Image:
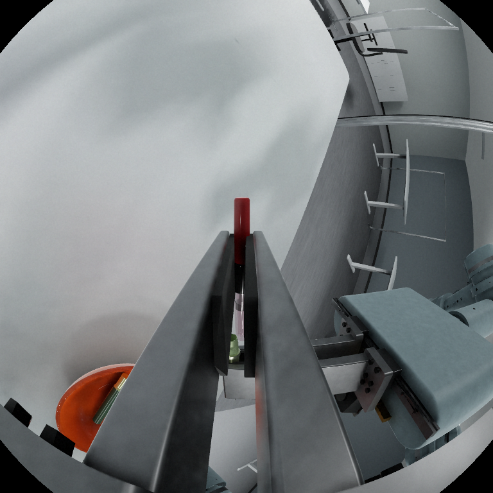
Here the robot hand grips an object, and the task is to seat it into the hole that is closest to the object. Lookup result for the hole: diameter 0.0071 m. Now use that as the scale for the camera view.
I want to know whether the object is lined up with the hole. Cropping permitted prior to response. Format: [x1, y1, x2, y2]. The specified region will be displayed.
[190, 270, 300, 380]
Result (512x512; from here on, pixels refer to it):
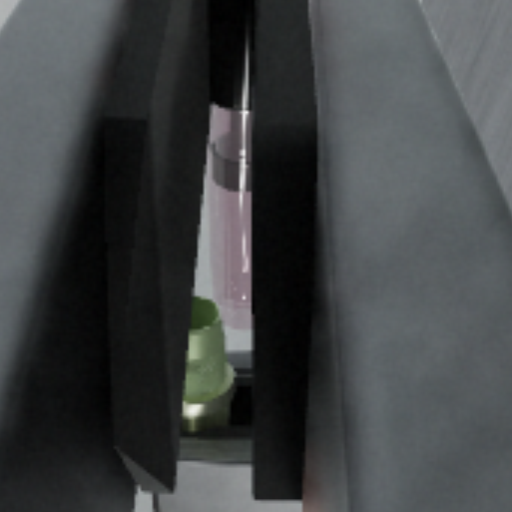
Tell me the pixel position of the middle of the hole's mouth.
x=188, y=313
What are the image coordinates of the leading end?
x=244, y=314
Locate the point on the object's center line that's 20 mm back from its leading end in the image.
x=242, y=171
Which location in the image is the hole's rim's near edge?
x=188, y=330
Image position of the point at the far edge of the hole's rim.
x=188, y=296
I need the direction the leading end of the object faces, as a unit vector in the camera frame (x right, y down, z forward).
[0.00, 0.95, 0.31]
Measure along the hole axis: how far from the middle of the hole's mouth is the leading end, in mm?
5.8 mm
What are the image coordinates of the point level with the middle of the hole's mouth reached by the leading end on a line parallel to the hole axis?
x=244, y=353
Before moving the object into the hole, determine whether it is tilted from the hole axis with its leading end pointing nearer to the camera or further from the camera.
Further
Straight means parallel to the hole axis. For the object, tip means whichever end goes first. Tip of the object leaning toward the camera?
No
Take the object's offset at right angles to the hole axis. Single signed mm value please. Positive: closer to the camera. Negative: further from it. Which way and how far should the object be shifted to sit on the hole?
-8.2
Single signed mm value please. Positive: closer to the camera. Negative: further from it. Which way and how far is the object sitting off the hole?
8.2
